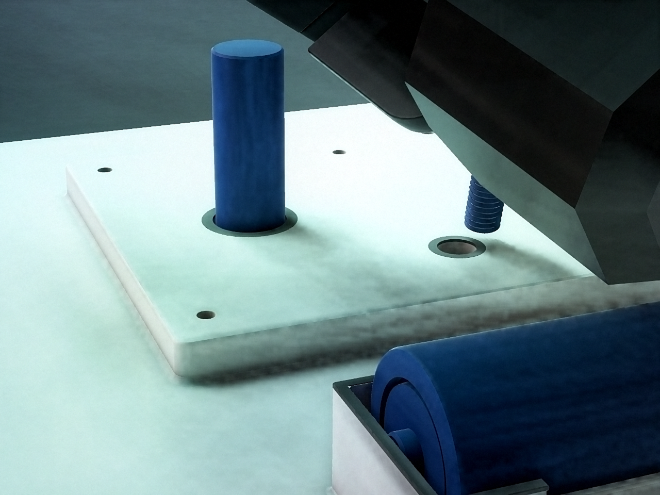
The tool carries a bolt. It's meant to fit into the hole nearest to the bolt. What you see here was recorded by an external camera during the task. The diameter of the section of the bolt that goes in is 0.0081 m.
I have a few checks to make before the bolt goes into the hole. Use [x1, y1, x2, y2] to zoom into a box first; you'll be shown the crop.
[400, 140, 550, 290]
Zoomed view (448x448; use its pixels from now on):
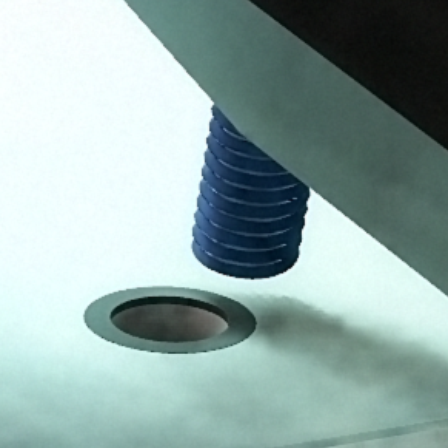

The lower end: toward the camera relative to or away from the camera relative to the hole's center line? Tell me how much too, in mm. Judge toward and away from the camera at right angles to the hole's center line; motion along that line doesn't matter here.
Away, 3.6 mm

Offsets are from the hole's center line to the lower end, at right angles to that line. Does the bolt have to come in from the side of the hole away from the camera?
Yes

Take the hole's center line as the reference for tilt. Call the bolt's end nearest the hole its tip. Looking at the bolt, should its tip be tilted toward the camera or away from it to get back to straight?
toward

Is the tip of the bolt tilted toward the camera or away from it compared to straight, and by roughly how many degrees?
Away from the camera, 10°

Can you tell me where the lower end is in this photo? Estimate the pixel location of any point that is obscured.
[244, 250]

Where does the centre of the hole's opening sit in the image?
[169, 319]

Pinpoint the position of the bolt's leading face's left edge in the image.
[189, 243]

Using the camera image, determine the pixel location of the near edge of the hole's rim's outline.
[168, 342]

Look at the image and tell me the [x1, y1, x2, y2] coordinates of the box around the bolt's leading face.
[189, 221, 298, 280]

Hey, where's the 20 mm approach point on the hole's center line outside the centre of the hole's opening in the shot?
[181, 62]

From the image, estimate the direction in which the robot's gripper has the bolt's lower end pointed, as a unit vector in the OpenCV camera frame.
[-0.08, 0.83, 0.55]

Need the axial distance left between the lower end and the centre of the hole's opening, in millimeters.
4.3 mm

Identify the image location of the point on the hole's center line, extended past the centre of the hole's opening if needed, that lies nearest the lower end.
[172, 265]

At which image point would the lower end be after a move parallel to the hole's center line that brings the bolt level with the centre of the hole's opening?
[241, 304]
